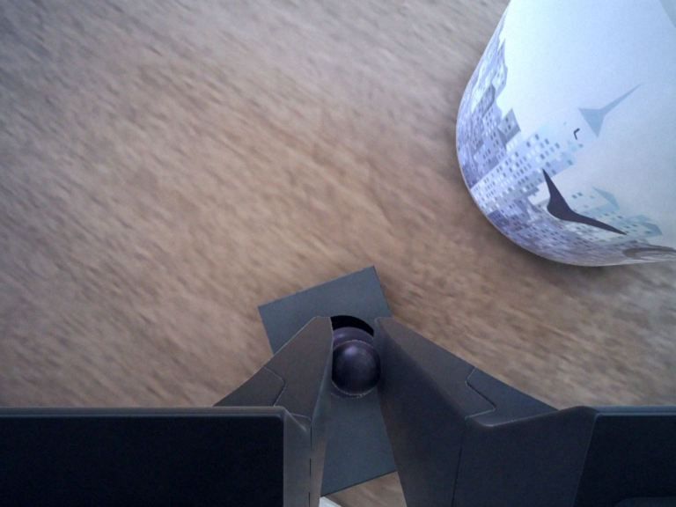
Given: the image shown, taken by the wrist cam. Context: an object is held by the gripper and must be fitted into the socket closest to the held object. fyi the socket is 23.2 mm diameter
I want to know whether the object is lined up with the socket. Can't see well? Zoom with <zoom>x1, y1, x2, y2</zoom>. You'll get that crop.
<zoom>270, 280, 450, 460</zoom>
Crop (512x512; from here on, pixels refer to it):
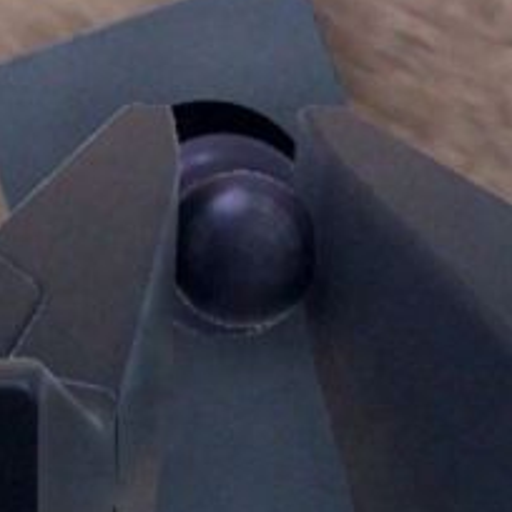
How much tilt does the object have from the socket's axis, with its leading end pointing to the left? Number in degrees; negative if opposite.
4
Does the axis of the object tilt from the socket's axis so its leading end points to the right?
no
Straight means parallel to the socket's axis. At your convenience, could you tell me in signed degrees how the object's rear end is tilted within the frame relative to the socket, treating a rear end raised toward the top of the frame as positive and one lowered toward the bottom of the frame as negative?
+7°
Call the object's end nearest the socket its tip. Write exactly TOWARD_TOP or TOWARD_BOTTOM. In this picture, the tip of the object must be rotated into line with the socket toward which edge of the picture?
TOWARD_TOP
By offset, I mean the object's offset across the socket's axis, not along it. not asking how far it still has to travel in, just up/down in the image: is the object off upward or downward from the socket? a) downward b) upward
a
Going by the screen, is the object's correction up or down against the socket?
The correction is up on the screen.
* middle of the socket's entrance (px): (207, 214)
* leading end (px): (223, 234)
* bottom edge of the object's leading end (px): (224, 338)
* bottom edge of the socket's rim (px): (207, 330)
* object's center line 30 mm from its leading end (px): (245, 251)
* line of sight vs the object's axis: 4°
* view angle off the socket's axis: 9°
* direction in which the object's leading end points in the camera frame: [-0.03, 0.20, 0.98]
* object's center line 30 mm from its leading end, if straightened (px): (216, 298)
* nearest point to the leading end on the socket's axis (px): (207, 216)
